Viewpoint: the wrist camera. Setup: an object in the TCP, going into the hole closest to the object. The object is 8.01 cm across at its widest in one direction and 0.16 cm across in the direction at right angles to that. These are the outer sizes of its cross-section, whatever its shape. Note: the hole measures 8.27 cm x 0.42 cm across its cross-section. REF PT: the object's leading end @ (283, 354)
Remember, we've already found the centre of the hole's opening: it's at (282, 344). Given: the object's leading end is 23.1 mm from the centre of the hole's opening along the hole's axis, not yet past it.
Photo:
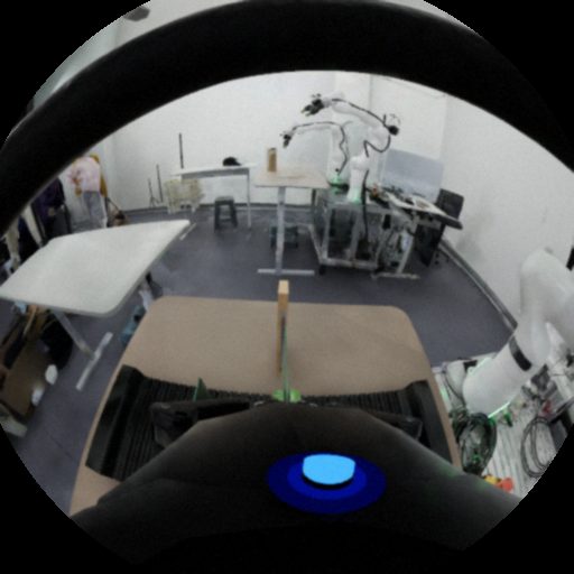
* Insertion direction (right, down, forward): [0.00, -0.36, 0.93]

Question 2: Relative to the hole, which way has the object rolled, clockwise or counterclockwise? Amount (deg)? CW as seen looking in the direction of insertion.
1.7 deg clockwise
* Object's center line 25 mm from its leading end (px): (283, 366)

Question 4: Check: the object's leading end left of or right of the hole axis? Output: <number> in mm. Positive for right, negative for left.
2.0

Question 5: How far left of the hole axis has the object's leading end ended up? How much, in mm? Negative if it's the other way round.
-2.0
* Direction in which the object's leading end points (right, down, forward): [-0.01, -0.29, 0.96]
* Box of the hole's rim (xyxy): [280, 317, 285, 367]
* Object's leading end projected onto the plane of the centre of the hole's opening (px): (283, 343)

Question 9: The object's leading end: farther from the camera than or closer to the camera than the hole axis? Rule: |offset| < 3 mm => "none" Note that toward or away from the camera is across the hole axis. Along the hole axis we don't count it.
none

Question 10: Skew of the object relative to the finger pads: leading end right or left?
Left
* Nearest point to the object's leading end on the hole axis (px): (282, 355)
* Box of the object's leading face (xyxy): [281, 326, 286, 378]

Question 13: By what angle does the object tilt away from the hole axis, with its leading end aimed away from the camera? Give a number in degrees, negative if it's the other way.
3.8

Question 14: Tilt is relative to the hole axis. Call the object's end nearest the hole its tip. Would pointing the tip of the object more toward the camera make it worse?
No
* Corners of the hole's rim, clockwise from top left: (281, 317), (285, 317), (282, 367), (280, 367)
